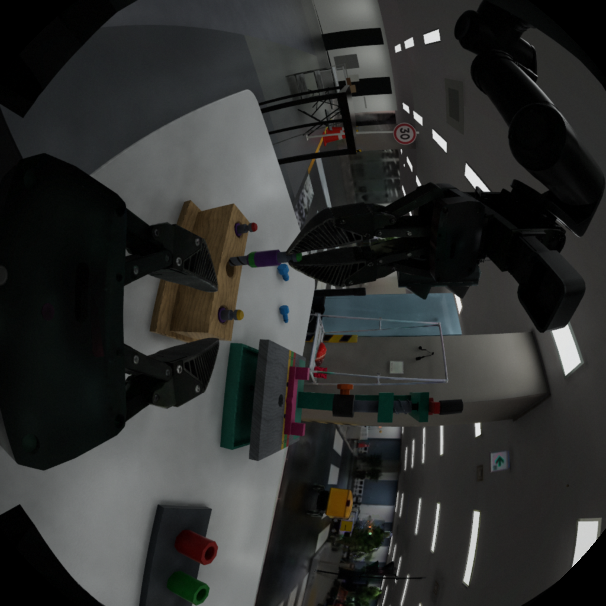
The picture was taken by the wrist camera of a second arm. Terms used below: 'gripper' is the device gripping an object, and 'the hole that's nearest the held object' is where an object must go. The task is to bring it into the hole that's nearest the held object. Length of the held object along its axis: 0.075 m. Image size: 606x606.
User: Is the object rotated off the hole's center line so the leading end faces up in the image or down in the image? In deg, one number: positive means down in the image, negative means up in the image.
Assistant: -1
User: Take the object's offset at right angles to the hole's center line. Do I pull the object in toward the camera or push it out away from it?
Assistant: Push it out away from the camera, 5 mm.
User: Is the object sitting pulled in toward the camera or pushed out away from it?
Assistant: Pulled in toward the camera, 5 mm.
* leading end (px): x=228, y=261
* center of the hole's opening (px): x=231, y=269
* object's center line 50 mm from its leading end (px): x=274, y=257
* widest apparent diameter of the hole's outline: 18 px
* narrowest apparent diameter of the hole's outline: 10 px
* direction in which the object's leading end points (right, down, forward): [-0.96, 0.01, 0.28]
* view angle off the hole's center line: 58°
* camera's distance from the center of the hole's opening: 26.9 cm
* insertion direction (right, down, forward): [-0.96, 0.02, 0.29]
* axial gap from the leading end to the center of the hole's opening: 2 mm
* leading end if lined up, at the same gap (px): x=232, y=269
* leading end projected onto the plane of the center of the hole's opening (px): x=227, y=262
